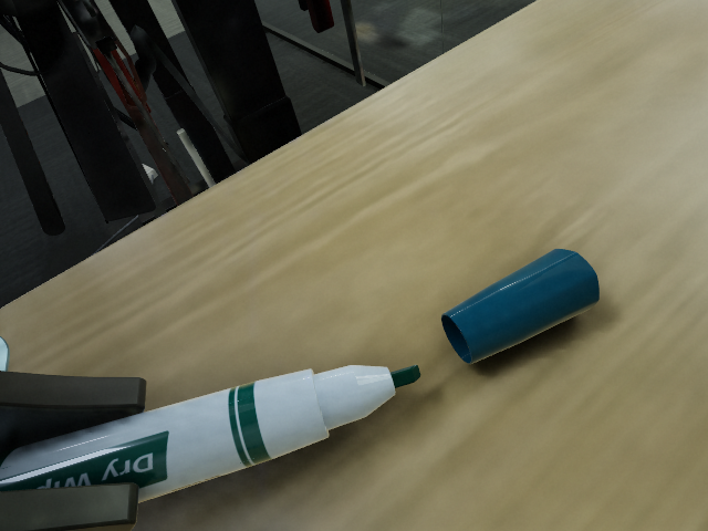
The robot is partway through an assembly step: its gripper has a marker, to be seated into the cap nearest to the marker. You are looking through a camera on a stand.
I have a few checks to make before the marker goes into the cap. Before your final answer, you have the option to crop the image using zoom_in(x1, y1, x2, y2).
zoom_in(300, 270, 510, 480)
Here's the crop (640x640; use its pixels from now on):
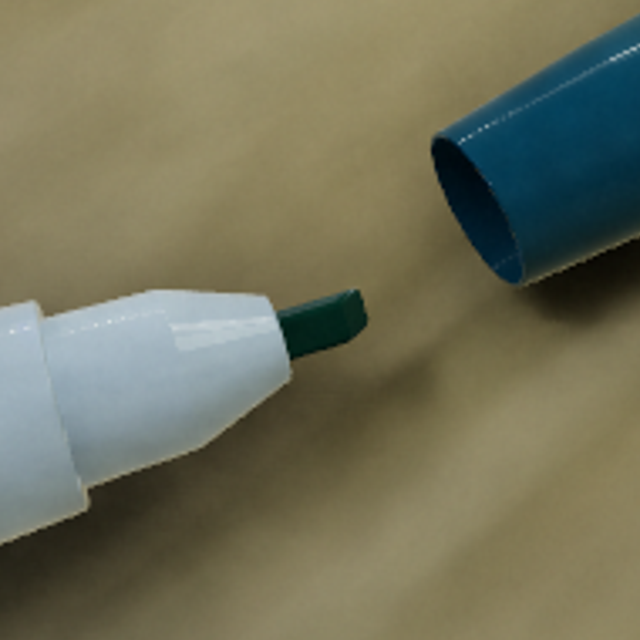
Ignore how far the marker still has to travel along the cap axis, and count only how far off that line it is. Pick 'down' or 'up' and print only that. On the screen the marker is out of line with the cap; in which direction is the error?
down
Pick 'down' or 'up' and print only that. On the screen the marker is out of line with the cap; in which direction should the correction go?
up
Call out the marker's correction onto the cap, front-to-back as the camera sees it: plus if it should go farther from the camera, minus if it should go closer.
+2.1 mm
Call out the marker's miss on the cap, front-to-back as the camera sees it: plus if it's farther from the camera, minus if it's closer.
-2.1 mm
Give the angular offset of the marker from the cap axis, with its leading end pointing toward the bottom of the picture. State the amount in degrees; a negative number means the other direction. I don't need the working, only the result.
10
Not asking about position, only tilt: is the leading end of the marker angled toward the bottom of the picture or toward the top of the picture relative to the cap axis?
down
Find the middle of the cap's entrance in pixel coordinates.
[475, 210]
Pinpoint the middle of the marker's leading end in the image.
[368, 307]
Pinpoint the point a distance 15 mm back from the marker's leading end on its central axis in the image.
[183, 363]
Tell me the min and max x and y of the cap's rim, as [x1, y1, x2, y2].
[432, 137, 521, 283]
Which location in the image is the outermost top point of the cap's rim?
[435, 138]
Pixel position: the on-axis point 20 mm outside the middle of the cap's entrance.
[256, 323]
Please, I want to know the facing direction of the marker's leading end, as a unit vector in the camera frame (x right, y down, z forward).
[0.96, -0.26, 0.10]
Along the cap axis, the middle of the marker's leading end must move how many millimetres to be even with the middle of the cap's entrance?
11.9 mm
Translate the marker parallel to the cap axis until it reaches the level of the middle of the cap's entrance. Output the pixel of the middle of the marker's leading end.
[500, 238]
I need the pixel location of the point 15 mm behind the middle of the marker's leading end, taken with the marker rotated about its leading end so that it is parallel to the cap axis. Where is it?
[196, 397]
